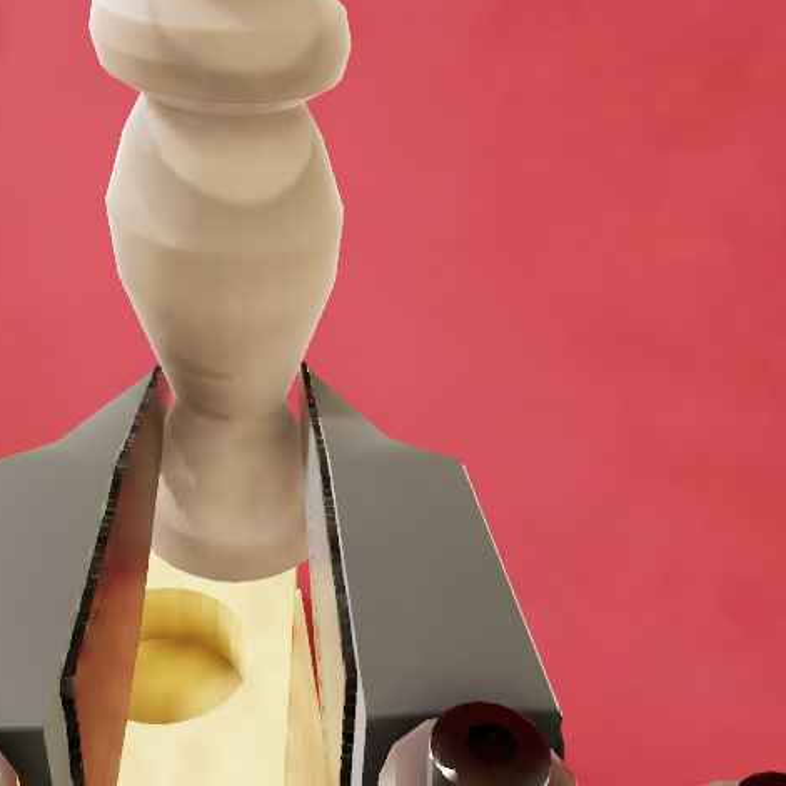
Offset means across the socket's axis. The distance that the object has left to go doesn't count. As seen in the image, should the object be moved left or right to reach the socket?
Left

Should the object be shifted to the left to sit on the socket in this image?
Yes

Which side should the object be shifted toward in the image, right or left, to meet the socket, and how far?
Left, 9.6 mm

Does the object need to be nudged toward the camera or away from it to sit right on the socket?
Away from it
